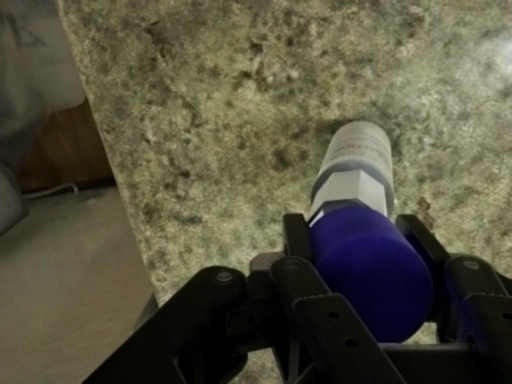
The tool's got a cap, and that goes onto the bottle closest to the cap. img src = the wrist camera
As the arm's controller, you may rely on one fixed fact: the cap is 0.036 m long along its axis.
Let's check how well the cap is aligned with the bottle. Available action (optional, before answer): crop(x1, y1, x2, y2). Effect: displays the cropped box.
crop(210, 140, 430, 360)
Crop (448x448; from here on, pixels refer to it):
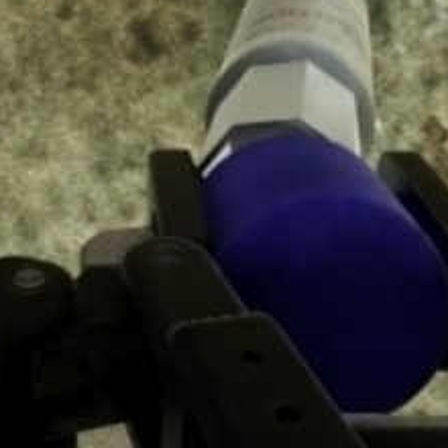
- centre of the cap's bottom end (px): (288, 234)
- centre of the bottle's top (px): (276, 194)
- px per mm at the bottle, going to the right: 5.7
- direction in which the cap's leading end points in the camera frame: [0.01, -0.25, 0.97]
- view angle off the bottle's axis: 26°
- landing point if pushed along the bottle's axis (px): (290, 214)
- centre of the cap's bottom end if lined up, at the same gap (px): (273, 213)

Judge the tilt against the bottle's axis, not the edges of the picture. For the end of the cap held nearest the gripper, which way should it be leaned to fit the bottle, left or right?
left

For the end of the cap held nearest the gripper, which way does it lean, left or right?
right

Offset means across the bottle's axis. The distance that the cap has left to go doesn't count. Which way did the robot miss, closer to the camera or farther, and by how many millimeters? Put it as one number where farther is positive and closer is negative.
+3.6 mm

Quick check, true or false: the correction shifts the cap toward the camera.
True

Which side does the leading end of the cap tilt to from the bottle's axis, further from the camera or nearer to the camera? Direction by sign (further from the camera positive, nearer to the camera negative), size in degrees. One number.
+7

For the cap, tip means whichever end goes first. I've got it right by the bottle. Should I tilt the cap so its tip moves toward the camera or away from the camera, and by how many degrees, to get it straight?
Tip toward the camera, 7°

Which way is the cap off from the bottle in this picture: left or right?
right

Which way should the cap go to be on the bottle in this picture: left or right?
left
